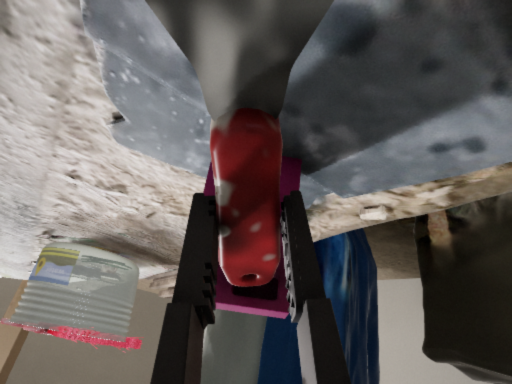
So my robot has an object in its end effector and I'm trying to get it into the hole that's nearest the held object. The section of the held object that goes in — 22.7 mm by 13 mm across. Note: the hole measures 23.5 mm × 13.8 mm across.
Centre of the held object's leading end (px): (249,274)
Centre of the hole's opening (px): (255,283)
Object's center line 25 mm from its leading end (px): (249,252)
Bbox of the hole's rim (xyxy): [230, 266, 280, 301]
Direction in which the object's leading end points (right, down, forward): [0.00, 0.60, 0.80]
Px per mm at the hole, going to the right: 2.0

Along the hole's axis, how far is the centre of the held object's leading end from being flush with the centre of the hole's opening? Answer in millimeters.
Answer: Can't tell exactly when looking along the axis: probably 0 to 12 mm. A side view would settle it.

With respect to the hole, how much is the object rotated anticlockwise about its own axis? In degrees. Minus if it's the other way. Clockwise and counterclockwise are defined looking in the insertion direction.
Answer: 11

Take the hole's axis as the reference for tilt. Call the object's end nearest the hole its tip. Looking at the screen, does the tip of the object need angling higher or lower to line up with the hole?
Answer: Higher

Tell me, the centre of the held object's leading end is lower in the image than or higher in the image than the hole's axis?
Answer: Higher

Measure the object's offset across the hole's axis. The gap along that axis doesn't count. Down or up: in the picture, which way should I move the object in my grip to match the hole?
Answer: down
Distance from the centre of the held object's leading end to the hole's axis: 4.4 mm
